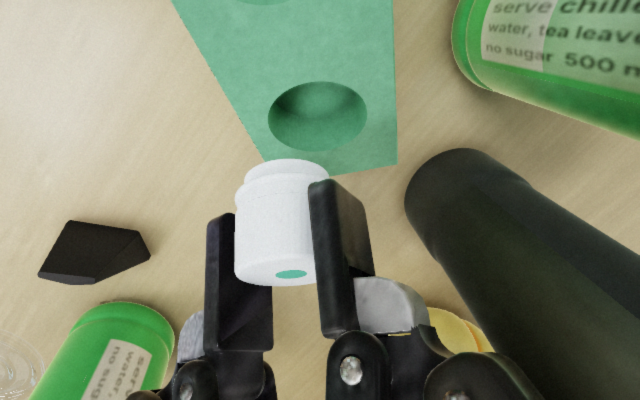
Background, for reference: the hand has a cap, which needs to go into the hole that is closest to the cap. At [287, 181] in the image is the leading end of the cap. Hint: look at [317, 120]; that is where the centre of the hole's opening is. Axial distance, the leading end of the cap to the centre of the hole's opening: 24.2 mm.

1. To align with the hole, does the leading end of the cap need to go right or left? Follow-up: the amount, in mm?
Right, 11 mm
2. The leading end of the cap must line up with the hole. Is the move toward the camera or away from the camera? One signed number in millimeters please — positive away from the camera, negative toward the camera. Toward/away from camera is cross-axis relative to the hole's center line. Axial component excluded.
1
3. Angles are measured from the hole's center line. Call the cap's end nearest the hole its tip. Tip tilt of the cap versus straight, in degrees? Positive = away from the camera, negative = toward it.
-4°
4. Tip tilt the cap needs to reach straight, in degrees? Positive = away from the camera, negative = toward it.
+4°
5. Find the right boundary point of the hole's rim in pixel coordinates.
[367, 117]
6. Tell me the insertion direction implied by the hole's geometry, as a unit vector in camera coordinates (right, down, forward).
[-0.08, -0.86, 0.50]
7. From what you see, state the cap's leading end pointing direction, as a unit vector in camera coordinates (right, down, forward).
[-0.08, -0.90, 0.44]
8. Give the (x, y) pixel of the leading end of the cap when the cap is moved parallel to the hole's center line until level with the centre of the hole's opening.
[285, 121]
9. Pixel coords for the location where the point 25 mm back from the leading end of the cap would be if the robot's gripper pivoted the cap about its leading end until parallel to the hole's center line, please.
[290, 258]
